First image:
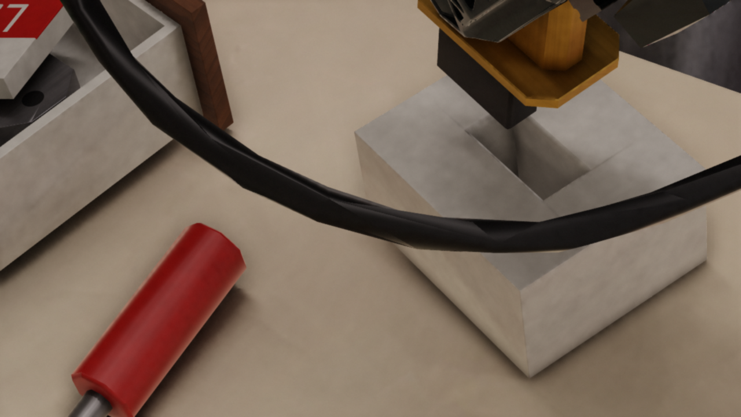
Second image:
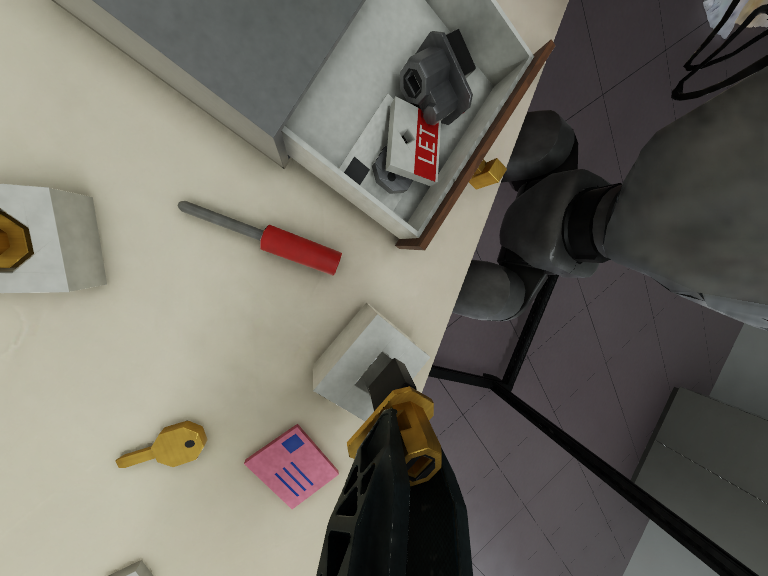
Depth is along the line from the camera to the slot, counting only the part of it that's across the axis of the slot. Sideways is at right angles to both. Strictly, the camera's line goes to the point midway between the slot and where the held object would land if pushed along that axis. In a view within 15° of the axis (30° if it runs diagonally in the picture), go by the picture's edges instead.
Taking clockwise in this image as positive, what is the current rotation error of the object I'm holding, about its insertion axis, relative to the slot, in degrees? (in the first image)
-4°

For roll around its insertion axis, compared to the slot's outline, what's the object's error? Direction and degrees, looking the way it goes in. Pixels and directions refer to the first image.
Counterclockwise 4°

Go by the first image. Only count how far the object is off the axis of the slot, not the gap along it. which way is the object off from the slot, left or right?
left

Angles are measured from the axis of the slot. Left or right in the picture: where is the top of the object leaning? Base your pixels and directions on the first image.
Right

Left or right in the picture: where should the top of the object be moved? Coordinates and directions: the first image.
Left

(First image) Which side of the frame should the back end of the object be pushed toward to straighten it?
Left

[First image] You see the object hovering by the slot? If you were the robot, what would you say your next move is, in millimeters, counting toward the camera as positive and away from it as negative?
+3.9 mm

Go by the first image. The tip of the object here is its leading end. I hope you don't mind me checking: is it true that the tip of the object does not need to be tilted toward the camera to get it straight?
No
